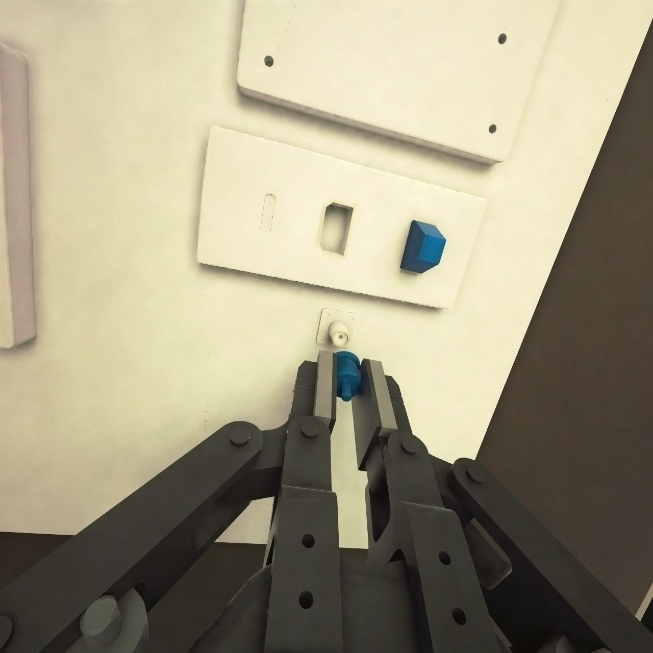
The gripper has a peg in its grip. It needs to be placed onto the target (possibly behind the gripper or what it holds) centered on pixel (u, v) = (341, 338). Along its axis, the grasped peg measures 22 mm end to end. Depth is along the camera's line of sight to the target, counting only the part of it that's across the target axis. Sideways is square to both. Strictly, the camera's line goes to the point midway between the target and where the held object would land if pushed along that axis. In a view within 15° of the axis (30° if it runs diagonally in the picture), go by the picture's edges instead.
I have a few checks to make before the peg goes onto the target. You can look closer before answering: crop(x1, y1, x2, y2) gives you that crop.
crop(290, 290, 410, 410)
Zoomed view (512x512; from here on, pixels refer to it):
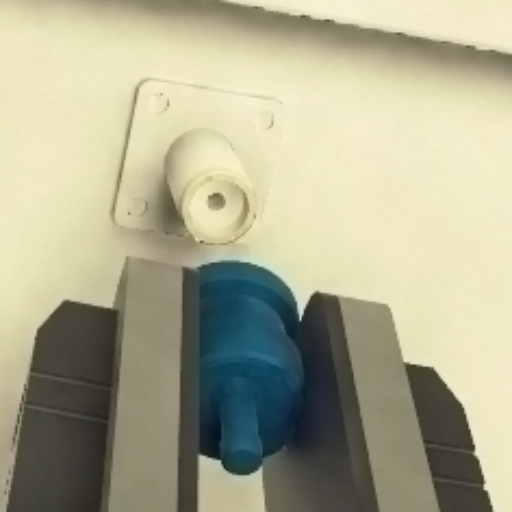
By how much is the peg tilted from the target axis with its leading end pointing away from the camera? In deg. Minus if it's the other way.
-9
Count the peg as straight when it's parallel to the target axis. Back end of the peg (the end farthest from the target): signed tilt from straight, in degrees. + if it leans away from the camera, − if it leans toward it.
9°
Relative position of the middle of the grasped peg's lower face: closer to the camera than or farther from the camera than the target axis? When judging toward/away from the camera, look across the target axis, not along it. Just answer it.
farther
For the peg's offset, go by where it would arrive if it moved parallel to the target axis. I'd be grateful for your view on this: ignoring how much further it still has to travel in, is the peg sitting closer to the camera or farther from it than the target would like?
farther
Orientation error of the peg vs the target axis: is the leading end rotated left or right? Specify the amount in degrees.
right, 11°
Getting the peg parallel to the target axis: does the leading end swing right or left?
left
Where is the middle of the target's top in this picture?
[219, 209]
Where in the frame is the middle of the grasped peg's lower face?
[228, 312]
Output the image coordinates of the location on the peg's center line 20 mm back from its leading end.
[238, 448]
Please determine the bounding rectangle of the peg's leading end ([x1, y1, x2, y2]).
[160, 256, 297, 366]
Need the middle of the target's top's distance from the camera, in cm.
14.2 cm
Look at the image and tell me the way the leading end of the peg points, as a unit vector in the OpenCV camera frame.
[0.00, -0.50, 0.86]
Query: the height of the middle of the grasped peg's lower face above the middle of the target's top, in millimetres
4 mm
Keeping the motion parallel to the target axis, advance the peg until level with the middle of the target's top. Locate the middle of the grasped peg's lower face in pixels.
[221, 295]
